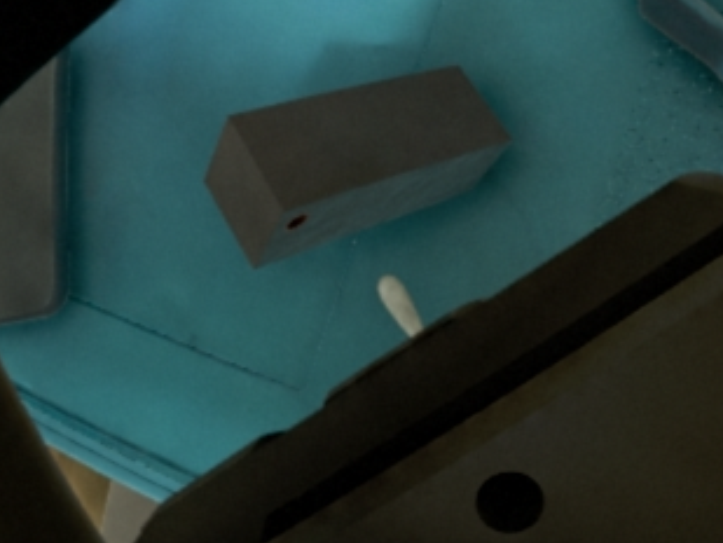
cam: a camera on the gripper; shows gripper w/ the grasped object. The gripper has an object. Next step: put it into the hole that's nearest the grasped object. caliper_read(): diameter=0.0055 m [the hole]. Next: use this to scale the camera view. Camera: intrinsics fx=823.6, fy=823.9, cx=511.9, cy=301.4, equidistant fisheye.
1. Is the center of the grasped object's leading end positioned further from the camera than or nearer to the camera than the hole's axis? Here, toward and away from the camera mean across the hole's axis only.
Nearer
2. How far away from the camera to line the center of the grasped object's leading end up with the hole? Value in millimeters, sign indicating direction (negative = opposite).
+12.8
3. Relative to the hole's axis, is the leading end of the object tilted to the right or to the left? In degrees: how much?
2° right
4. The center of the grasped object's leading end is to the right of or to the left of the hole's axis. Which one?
Right
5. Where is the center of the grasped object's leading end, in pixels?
(383, 277)
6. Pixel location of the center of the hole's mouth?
(297, 222)
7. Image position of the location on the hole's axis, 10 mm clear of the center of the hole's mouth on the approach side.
(319, 259)
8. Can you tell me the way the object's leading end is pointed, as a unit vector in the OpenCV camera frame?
[-0.53, -0.84, 0.15]
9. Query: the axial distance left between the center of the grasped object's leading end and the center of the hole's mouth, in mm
24.0
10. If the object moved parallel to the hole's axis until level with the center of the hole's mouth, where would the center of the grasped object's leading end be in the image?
(321, 179)
